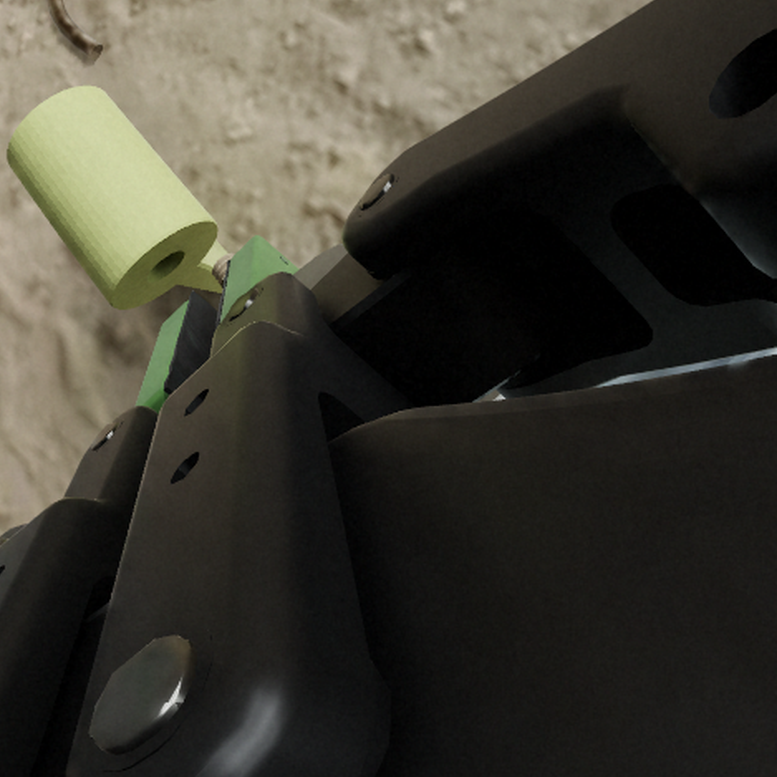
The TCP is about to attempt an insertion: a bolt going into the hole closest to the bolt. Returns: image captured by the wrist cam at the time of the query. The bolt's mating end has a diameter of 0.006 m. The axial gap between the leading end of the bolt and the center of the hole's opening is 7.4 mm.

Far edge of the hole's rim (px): (171, 272)

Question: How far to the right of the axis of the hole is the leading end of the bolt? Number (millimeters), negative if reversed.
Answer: 9

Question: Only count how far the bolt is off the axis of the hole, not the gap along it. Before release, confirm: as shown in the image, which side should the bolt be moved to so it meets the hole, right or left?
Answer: Left

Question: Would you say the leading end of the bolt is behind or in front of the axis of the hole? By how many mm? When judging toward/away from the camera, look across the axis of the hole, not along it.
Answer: 3 mm in front

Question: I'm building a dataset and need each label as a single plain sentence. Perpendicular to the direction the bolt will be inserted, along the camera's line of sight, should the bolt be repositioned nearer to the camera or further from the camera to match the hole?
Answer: It should be repositioned further from the camera.

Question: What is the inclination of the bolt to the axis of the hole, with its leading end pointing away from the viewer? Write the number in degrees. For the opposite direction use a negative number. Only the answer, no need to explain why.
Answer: 11
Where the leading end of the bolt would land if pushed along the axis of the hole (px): (198, 232)
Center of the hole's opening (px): (165, 266)
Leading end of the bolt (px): (224, 262)
